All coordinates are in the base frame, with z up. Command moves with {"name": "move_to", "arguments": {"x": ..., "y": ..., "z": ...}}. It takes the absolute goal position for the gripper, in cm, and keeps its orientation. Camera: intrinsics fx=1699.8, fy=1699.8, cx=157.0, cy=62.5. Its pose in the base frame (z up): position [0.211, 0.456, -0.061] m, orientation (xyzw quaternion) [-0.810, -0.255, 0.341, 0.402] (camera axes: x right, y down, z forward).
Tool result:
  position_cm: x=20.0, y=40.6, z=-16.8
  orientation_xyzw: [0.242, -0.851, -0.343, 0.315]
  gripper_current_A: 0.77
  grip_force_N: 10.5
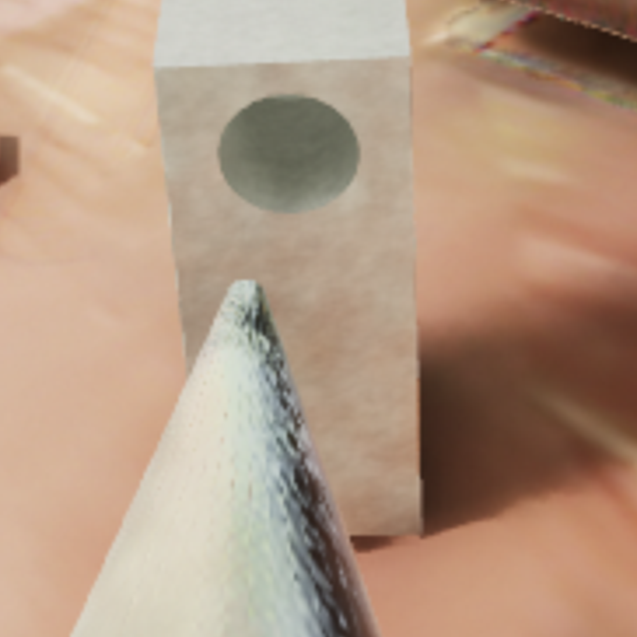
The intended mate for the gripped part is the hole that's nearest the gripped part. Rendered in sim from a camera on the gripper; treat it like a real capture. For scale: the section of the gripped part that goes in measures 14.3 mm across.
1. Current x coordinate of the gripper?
20.0 cm
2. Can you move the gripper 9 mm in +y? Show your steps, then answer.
Now at x=20.0, y=40.6, z=-16.8
Move by x=0.0, y=0.9, z=0.0
x: 20.0 + 0.0 = 20.0
y: 40.6 + 0.9 = 41.5
z: -16.8 + 0.0 = -16.8
=> {"name": "move_to", "arguments": {"x": 20.0, "y": 41.5, "z": -16.8}}
